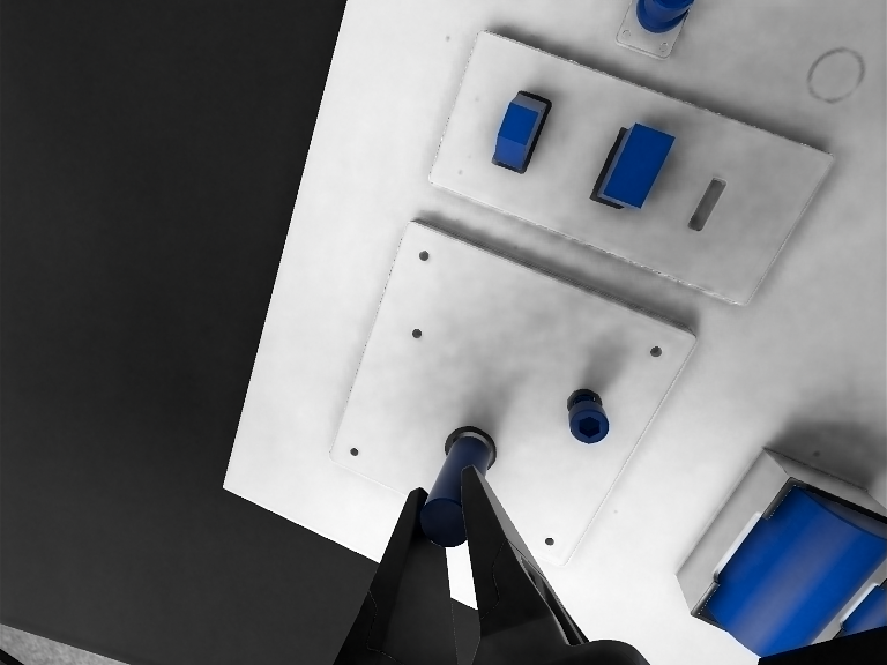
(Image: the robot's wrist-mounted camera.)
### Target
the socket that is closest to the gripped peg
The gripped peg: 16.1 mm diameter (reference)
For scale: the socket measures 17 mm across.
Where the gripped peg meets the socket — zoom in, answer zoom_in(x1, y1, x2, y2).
zoom_in(350, 380, 550, 580)
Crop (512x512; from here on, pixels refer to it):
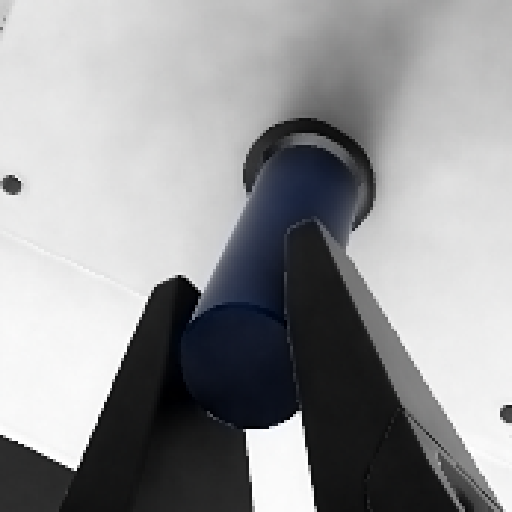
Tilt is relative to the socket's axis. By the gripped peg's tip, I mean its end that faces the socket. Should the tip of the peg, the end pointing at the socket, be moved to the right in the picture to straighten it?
No
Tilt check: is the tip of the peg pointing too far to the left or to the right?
right
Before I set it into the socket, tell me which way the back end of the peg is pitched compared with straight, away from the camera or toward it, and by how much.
Toward the camera by 5°
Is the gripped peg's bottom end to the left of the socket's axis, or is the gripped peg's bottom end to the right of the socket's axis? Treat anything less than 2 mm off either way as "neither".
neither
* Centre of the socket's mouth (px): (308, 182)
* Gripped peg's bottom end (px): (307, 192)
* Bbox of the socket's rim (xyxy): [255, 133, 362, 230]
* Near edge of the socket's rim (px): (321, 135)
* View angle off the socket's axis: 30°
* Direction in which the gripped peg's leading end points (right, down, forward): [0.21, -0.16, 0.97]
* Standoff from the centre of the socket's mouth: 2.5 mm
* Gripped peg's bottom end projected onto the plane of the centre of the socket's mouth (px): (310, 184)
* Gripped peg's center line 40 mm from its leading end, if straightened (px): (262, 353)
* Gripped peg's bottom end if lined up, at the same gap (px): (306, 190)
